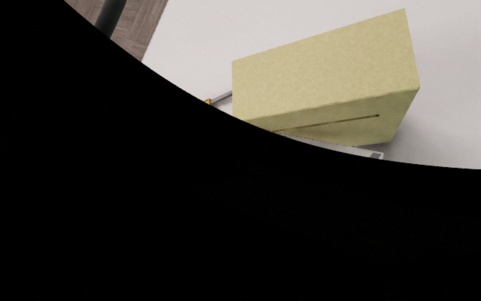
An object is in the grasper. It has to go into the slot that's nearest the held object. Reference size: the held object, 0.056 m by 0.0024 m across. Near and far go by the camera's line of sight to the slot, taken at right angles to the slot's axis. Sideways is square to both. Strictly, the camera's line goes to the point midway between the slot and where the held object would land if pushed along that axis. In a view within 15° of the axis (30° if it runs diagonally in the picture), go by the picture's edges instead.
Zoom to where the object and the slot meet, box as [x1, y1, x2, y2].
[210, 10, 440, 240]
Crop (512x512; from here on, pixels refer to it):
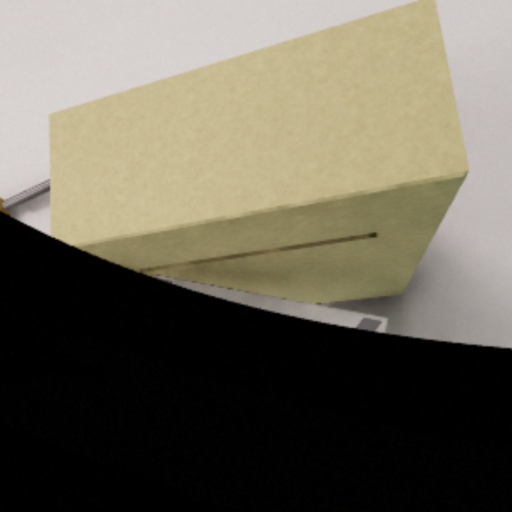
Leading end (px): [262, 295]
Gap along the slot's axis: 9.8 mm
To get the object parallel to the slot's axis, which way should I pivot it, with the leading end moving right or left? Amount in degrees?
Left, 18°
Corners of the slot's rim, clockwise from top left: [137, 269], [380, 231], [378, 236], [141, 272]
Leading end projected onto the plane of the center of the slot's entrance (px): [258, 258]
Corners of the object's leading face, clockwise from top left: [155, 273], [388, 317], [387, 319], [157, 276]
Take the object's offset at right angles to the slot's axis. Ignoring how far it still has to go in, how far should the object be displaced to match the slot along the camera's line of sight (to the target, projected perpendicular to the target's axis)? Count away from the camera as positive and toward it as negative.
-4.4 mm
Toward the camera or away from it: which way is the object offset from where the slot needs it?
Away
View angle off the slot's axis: 73°
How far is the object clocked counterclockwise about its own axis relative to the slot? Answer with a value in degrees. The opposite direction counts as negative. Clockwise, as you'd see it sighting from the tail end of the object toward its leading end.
-5
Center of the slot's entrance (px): [248, 254]
